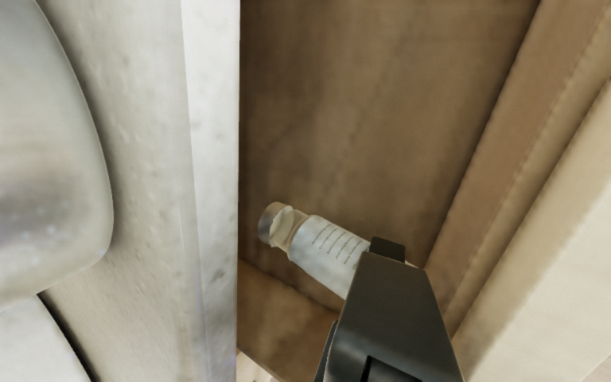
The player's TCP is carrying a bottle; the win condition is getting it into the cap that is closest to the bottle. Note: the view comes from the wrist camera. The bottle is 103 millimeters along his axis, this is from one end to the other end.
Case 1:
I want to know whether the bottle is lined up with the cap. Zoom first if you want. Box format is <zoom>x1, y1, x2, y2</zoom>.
<zoom>210, 130, 370, 290</zoom>
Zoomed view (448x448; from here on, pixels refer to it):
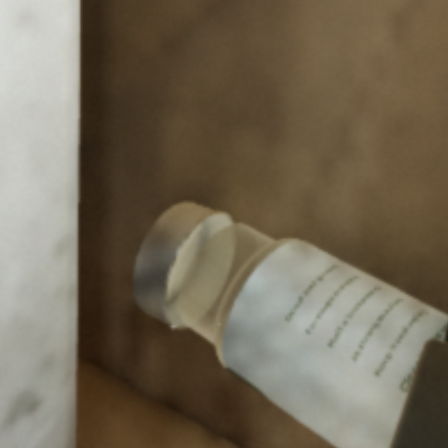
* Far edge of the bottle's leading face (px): (245, 287)
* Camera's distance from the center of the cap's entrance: 20.4 cm
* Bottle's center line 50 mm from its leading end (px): (355, 358)
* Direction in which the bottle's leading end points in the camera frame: [-0.77, -0.35, 0.53]

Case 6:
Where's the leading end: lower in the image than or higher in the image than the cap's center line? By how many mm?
Higher, 0.5 mm

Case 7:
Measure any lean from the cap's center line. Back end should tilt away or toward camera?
away

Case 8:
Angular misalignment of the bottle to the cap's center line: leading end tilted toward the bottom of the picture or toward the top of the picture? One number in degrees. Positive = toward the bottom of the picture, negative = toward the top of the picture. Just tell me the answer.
-7

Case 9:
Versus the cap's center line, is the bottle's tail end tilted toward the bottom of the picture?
Yes
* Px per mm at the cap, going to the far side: 1.4
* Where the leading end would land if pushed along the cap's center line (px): (196, 266)
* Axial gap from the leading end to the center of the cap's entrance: 9.2 mm
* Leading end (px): (220, 276)

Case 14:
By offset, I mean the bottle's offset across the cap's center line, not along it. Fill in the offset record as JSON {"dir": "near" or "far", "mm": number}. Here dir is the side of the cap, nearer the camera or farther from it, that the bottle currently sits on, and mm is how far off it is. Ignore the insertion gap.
{"dir": "near", "mm": 5.2}

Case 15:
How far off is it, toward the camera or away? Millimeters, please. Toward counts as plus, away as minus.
+5.2 mm
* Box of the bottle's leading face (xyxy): [178, 223, 257, 328]
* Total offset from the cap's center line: 5.2 mm
